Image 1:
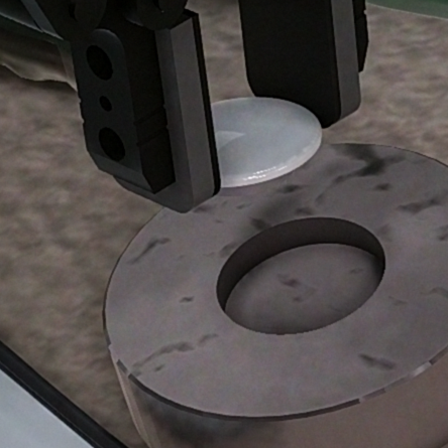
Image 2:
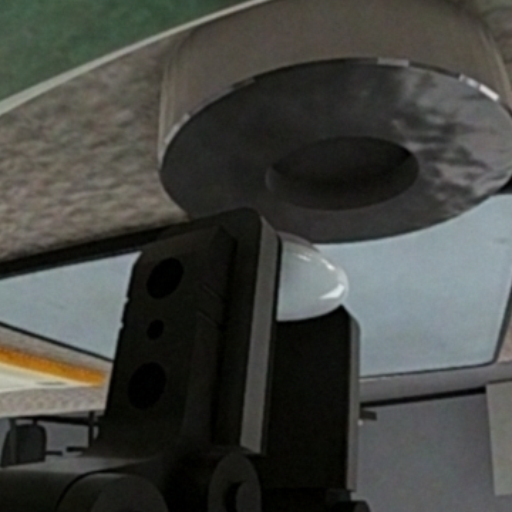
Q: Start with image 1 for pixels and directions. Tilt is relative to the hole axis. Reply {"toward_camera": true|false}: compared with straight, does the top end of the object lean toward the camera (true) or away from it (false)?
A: {"toward_camera": false}
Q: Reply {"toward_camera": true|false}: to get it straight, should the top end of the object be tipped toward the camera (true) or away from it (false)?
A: {"toward_camera": true}
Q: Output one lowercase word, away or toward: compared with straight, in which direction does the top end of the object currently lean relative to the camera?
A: away
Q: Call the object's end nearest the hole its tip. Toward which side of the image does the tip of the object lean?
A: Left
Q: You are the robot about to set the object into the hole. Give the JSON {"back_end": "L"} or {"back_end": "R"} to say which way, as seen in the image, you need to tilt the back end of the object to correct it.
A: {"back_end": "L"}
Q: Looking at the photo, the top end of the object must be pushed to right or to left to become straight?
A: left
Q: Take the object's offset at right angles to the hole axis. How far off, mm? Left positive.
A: 4.6 mm
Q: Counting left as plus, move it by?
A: -4.6 mm
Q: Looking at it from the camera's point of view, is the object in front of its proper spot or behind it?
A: behind
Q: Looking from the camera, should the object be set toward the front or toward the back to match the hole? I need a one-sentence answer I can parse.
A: It should be set toward the front.
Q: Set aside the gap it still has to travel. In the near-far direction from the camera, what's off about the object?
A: It's too far from the camera.
